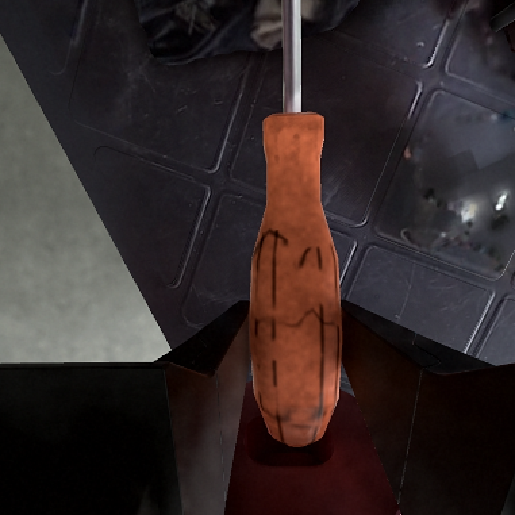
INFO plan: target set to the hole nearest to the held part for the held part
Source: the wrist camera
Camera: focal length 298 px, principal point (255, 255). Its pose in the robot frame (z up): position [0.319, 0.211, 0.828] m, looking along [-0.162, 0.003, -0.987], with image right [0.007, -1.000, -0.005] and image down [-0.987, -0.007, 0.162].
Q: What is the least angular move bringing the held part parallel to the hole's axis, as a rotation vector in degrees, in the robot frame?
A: [0, -3, 0]

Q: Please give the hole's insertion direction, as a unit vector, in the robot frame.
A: [-1.00, -0.03, 0.00]

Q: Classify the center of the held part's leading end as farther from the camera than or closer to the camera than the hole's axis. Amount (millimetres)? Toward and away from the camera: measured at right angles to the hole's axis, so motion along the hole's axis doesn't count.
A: 1 mm closer

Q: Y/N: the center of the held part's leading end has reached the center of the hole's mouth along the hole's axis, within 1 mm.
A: Yes

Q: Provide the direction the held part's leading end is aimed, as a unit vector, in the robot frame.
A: [-1.00, -0.03, 0.05]
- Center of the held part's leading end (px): (295, 436)

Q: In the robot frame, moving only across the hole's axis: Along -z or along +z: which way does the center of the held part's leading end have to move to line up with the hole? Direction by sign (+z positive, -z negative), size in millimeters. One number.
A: -1
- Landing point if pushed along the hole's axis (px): (295, 438)
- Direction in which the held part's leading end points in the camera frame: [0.02, 0.99, 0.11]
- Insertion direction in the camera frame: [0.03, 0.99, 0.16]

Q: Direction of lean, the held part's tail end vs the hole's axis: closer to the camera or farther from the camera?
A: Farther

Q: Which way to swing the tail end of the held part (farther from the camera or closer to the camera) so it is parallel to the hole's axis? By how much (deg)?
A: 3° closer
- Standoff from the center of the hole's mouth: 1 mm
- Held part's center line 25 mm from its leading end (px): (295, 370)

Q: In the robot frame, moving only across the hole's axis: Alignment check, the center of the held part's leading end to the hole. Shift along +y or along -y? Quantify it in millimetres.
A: 3 mm +y
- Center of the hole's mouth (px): (288, 437)
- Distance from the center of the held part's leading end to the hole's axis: 3 mm
